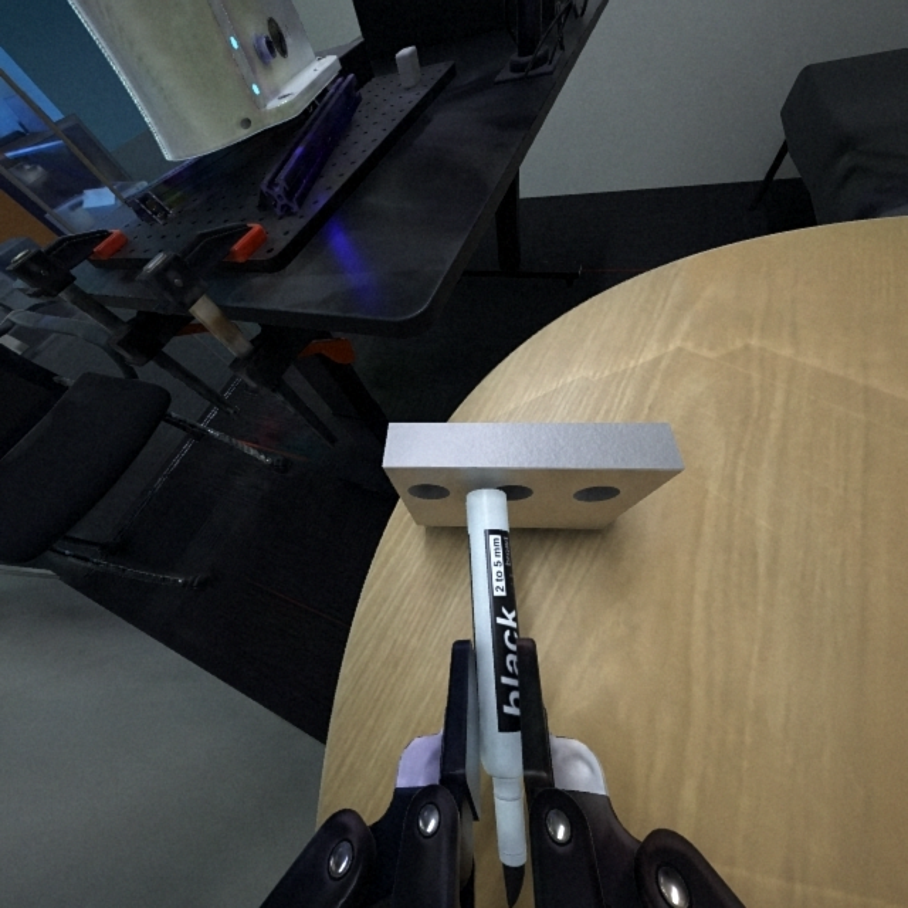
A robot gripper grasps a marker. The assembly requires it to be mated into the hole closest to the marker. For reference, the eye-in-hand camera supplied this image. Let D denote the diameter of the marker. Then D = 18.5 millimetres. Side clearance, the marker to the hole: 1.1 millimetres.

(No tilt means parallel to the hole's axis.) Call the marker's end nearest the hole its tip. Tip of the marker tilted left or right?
Left

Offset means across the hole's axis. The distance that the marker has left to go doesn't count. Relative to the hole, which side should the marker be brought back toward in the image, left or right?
Right

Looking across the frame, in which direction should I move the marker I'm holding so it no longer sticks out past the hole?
To the right.

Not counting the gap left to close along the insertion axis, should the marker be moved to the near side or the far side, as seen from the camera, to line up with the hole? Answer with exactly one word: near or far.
far

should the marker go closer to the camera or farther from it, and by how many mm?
farther from the camera, 7 mm

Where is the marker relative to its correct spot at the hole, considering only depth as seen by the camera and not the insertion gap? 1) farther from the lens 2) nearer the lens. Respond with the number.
2
